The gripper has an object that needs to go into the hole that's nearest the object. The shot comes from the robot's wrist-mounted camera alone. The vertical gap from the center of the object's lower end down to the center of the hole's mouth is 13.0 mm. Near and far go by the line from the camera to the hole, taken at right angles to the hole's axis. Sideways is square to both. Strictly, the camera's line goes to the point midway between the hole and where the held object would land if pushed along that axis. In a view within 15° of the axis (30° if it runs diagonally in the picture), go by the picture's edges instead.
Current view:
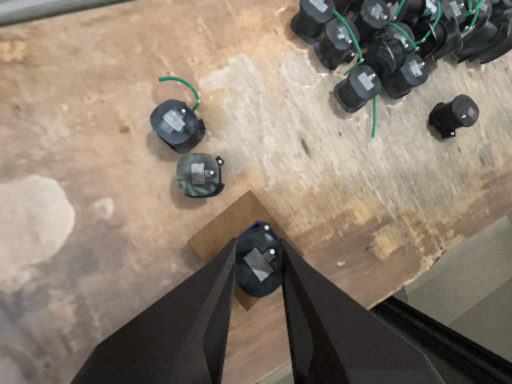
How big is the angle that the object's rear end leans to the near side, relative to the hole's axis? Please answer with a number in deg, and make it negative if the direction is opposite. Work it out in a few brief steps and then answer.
Leading end at (260, 255)
20 mm back along its center line: (260, 261)
If it were straight, that would be at (266, 264)
The difference has a component of 5.7 px to the near side
At about 1.69 px/mm, that's 5.7 / 1.69 = 3.4 mm
Its rear end leans asin(3.4 / 20) = 10° that way, so its leading end points to the far side
Answer: 10
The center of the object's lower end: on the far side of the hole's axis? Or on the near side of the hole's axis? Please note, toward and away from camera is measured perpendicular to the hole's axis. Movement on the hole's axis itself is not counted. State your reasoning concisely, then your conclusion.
Leading end at (260, 255), hole at (257, 253)
Gap along the axis ≈ 13.0 mm
Pushed straight in, it lands at (257, 250)
Its miss has a component of 3.3 px to the near side
Scale that way ≈ 1.28 px/mm
Offset = 3.3 / 1.28 = 2.6 mm
Answer: Near side
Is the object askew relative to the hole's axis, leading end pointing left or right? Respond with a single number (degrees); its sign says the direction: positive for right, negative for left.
6
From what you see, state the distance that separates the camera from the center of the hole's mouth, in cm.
14.1 cm
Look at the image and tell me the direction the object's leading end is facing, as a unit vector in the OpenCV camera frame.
[0.02, 0.17, 0.99]
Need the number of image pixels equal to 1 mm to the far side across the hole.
1.3
